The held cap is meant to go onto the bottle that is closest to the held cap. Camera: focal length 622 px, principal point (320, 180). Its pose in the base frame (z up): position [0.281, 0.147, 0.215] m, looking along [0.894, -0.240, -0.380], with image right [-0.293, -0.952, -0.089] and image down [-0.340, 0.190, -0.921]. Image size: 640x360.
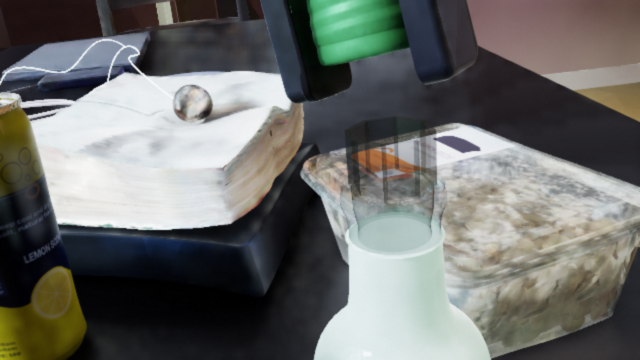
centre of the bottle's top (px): (389, 129)
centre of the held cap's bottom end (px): (376, 54)
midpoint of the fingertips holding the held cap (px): (380, 85)
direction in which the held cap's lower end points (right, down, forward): [0.22, 0.95, 0.21]
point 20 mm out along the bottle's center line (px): (385, 42)
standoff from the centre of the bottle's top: 17 mm
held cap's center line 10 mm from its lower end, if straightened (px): (373, 8)
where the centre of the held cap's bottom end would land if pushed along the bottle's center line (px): (380, 128)
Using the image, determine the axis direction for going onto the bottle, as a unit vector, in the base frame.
[0.00, 0.00, -1.00]
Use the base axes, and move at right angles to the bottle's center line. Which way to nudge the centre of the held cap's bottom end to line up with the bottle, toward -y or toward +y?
-y
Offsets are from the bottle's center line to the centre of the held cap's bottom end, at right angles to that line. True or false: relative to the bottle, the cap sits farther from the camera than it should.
True
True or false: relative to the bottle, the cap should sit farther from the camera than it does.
False
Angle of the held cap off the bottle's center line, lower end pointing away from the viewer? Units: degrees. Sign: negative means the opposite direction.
-9
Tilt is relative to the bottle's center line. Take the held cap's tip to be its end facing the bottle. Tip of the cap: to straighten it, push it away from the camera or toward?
Away
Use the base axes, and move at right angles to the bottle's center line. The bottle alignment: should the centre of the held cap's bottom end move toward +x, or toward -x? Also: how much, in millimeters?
2 mm -x
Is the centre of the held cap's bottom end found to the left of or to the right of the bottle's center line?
left
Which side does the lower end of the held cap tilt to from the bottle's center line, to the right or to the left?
right
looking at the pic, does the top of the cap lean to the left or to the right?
left
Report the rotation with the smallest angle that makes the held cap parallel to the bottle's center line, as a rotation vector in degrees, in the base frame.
[5, -12, 0]
